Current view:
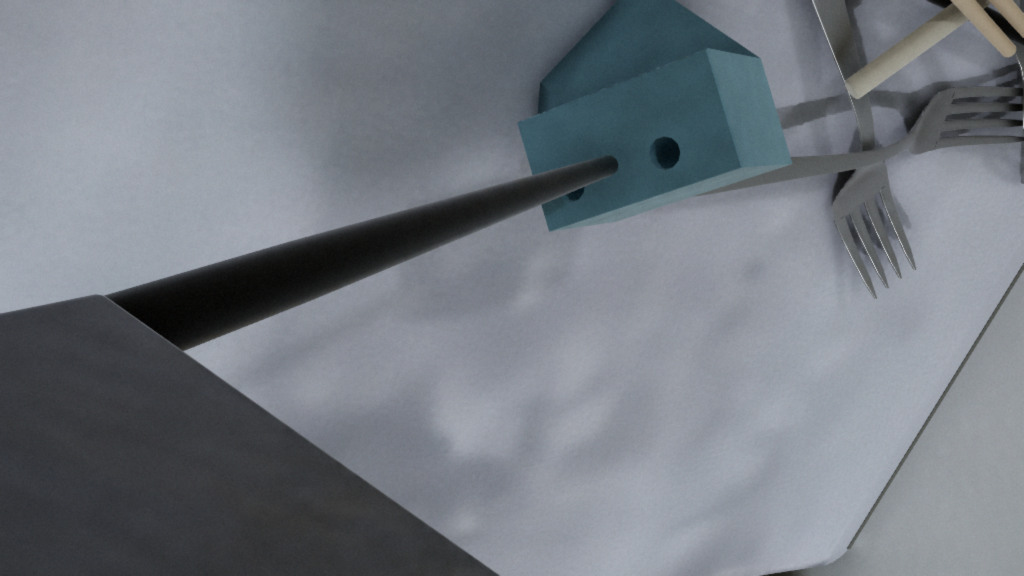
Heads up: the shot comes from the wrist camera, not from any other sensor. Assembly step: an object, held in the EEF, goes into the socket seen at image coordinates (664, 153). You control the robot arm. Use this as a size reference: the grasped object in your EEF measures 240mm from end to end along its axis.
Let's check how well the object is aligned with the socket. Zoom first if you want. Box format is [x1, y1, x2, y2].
[500, 70, 720, 290]
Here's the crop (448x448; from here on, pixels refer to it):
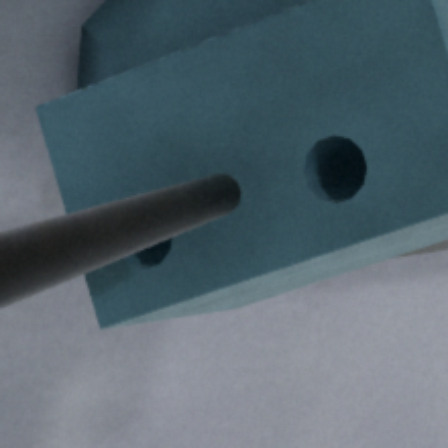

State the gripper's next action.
Swing the object's back end 4° up in the image and 9° away from the camera, pivoting on its leading end. Shift the object 2.1 mm up in the image and 8.7 mm toward the camera. Then guide it straight in.
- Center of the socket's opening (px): (335, 169)
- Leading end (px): (222, 193)
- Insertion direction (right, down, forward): [0.47, -0.11, 0.87]
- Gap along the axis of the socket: 10.9 mm
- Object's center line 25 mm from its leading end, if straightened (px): (120, 198)
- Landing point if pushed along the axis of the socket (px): (262, 191)
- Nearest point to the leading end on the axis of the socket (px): (297, 170)
